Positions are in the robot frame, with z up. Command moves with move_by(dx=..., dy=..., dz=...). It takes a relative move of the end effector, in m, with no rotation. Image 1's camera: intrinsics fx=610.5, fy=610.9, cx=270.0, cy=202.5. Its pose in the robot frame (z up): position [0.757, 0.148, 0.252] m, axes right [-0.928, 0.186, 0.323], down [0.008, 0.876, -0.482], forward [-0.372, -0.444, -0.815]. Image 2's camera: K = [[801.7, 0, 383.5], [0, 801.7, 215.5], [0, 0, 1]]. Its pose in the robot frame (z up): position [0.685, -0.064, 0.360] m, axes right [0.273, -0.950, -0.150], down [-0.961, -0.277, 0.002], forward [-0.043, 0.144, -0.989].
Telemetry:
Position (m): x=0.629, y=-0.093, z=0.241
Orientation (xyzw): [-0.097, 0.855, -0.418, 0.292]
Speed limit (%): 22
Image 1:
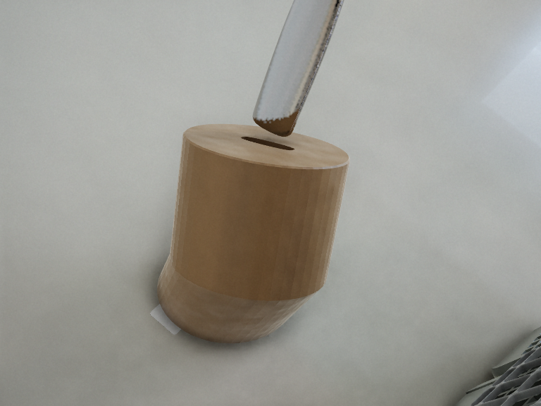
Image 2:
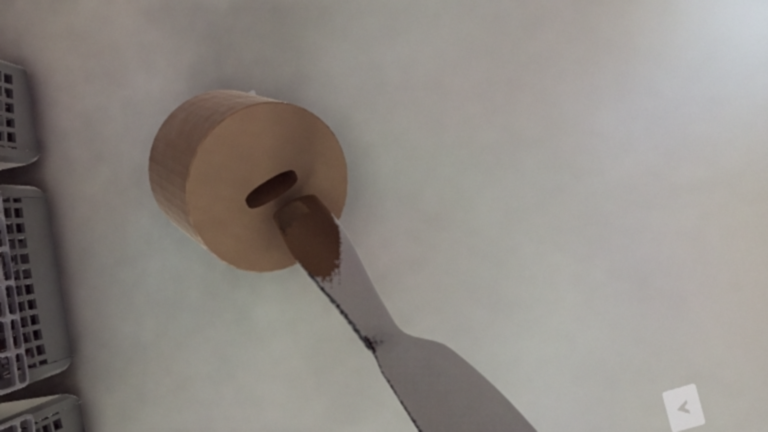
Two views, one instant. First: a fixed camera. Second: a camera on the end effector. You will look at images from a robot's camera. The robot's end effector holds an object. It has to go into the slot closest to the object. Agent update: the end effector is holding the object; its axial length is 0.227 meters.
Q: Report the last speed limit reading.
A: 22%
